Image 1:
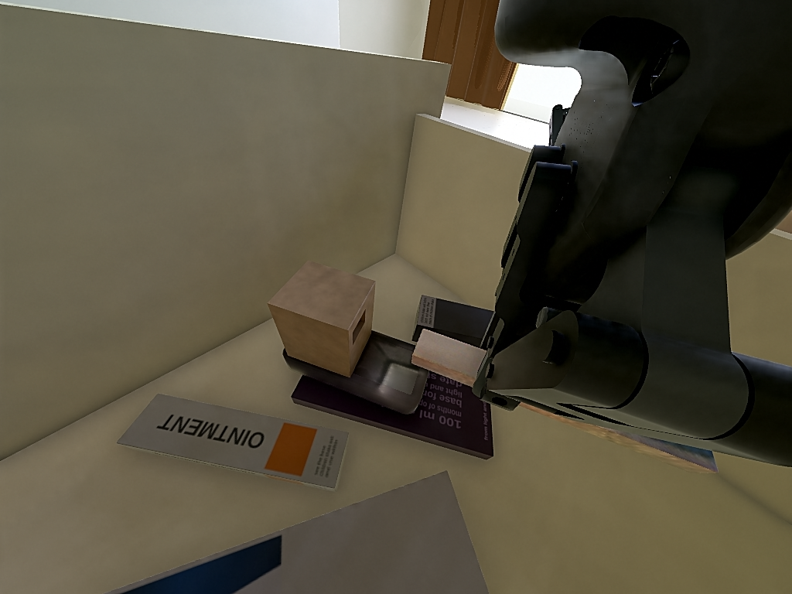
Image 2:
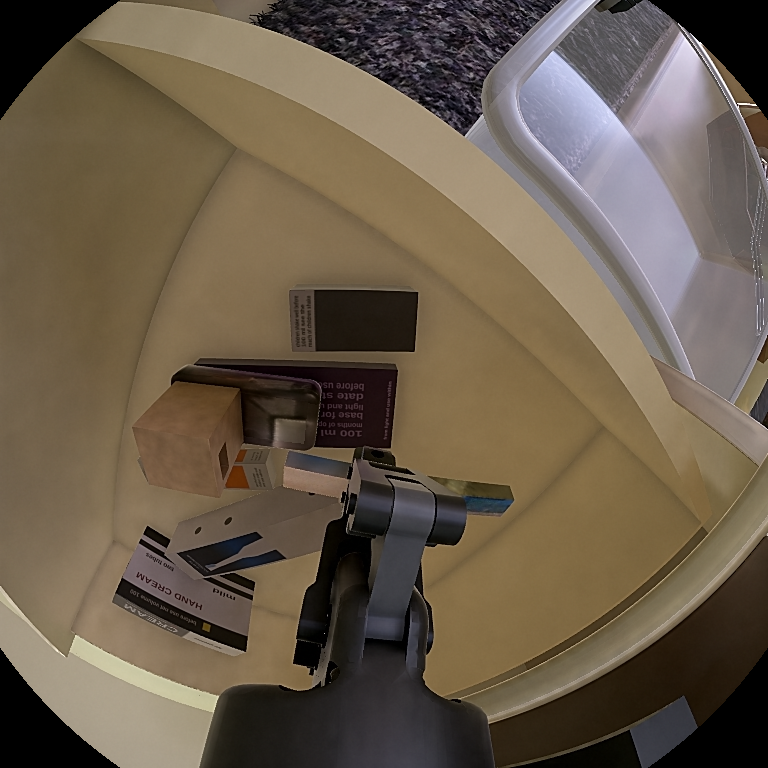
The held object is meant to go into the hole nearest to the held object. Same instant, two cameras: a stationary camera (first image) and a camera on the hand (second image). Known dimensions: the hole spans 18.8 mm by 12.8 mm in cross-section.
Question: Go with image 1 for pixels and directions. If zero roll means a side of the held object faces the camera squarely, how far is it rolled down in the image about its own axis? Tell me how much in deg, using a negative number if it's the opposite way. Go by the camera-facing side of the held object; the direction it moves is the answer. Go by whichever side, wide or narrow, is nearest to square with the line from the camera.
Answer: -25.4
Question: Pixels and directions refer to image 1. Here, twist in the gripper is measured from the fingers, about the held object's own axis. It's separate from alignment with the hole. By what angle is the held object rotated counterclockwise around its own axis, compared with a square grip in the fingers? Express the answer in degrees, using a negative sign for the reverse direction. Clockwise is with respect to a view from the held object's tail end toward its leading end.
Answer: 11.4
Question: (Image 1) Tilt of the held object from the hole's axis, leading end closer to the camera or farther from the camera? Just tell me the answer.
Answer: Farther
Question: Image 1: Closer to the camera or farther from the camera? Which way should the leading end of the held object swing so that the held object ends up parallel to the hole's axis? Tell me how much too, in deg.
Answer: Closer, 6.3°
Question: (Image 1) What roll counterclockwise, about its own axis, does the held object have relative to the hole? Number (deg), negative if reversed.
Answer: 8.5
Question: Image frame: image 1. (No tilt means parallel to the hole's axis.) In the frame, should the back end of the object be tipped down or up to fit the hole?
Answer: up
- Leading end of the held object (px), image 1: [417, 345]
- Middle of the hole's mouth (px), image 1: [359, 326]
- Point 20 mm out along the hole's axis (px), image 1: [391, 337]
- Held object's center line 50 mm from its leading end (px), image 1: [506, 379]
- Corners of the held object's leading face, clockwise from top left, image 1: [423, 327], [421, 337], [411, 363], [412, 355]
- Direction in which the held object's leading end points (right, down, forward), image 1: [-0.92, -0.31, 0.23]
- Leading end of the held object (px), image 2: [285, 468]
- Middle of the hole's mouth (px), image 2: [224, 461]
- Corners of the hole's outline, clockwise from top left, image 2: [225, 440], [229, 466], [223, 481], [218, 454]
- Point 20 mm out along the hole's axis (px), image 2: [258, 465]
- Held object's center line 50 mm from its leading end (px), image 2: [375, 485]
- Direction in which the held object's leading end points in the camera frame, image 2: [-0.97, -0.21, -0.14]
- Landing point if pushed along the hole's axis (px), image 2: [223, 461]
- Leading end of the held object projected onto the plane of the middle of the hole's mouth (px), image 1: [359, 326]
